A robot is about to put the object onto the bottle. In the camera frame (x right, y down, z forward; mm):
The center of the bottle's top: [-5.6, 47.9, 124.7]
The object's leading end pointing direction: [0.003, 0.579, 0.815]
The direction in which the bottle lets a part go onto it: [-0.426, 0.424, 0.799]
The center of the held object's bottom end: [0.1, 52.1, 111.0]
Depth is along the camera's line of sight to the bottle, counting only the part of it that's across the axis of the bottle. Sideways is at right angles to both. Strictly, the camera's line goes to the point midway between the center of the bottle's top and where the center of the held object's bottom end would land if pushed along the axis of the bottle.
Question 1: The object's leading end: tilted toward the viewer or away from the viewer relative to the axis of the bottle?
away
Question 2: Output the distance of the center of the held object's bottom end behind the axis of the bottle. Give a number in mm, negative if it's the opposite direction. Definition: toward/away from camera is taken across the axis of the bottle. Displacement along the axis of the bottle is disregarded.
-1
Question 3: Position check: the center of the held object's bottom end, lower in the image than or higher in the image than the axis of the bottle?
lower
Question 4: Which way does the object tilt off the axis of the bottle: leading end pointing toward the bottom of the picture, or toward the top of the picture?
down
